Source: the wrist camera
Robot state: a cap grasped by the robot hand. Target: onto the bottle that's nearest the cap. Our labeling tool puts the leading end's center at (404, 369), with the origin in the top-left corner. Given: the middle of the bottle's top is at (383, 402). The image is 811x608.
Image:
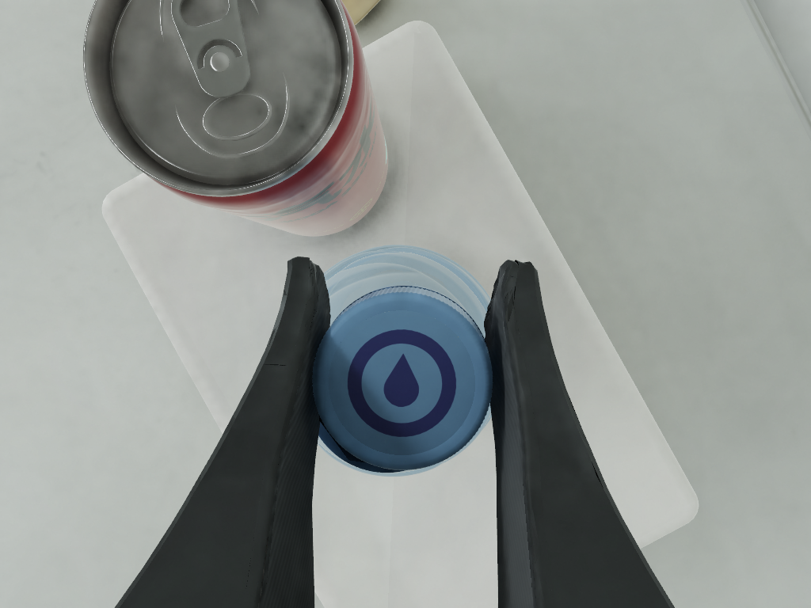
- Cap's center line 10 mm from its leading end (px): (402, 379)
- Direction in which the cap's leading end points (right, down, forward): [0.04, -0.09, 1.00]
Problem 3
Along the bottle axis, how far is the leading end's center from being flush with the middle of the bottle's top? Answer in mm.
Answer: Can't tell exactly when looking along the axis: probably 0 to 9 mm. A look from the side would help.
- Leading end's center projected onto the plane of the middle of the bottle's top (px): (405, 367)
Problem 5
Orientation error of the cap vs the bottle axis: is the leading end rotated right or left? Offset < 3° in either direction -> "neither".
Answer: neither
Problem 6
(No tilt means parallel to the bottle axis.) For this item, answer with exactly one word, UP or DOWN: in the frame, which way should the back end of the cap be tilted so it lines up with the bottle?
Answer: UP
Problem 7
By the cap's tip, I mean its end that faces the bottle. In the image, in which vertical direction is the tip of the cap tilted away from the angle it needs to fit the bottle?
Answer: Up
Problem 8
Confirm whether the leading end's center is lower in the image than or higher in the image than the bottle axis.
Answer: Higher
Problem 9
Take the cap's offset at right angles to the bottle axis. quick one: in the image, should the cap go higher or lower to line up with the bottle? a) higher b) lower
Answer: b
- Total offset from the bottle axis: 8 mm
